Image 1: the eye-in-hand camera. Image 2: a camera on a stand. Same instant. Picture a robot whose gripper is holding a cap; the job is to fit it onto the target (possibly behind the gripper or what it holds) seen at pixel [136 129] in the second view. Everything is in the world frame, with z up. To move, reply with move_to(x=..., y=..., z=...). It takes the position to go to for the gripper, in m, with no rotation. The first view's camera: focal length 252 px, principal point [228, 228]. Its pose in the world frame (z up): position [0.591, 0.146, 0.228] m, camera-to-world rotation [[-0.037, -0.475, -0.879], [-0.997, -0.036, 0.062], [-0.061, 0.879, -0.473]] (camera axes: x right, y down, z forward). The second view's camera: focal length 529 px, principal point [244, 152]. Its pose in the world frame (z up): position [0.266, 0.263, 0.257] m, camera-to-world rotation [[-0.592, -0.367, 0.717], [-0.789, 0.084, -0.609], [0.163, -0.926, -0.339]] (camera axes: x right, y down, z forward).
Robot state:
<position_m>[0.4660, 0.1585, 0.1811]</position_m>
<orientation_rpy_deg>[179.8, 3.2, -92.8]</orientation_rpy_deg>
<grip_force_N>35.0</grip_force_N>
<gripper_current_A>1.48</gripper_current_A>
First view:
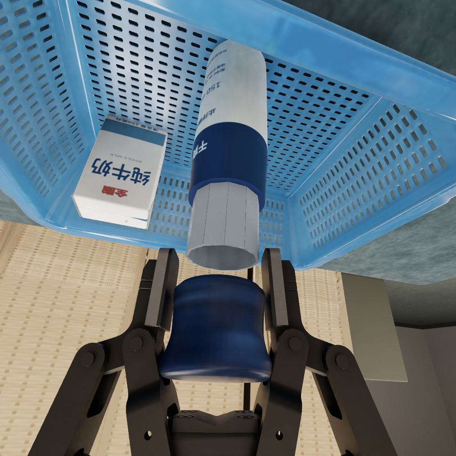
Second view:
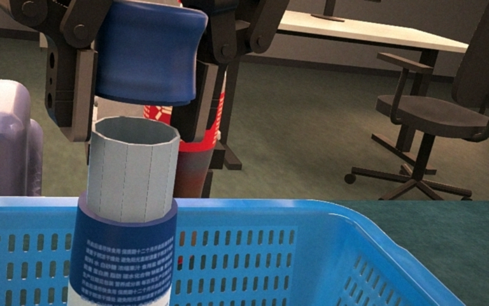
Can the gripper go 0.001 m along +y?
move_to(x=0.4660, y=0.1595, z=0.1811)
